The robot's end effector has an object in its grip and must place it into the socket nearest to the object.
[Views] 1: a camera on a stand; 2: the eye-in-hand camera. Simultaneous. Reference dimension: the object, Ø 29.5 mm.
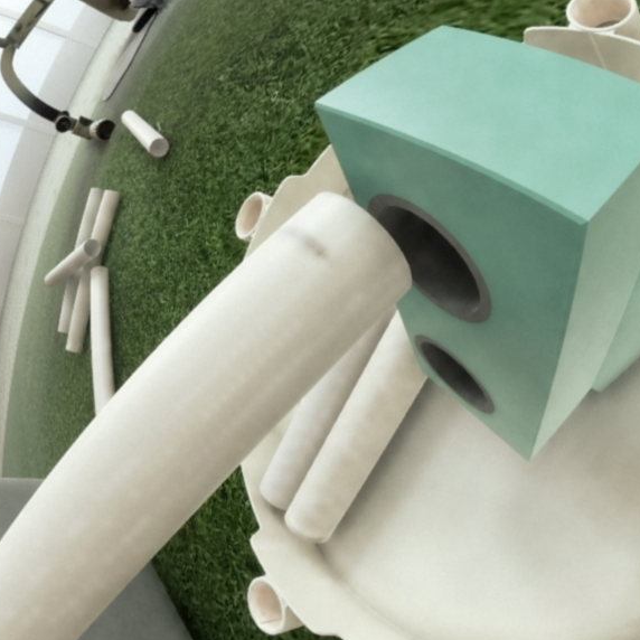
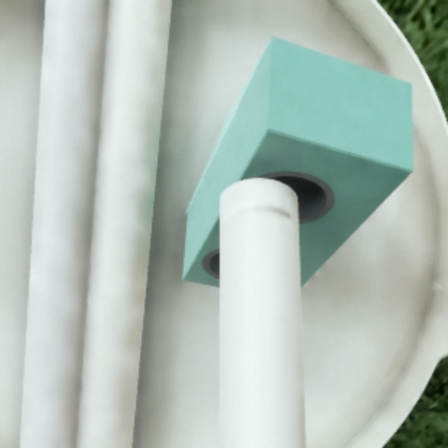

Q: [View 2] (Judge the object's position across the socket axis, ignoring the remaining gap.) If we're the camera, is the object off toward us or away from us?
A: toward us

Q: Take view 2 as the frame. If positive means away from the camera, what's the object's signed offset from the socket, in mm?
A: -7.5 mm

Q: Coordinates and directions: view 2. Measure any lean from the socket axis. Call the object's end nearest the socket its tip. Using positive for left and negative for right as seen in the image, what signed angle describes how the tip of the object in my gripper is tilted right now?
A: 3°

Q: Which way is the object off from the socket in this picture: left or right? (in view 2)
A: left
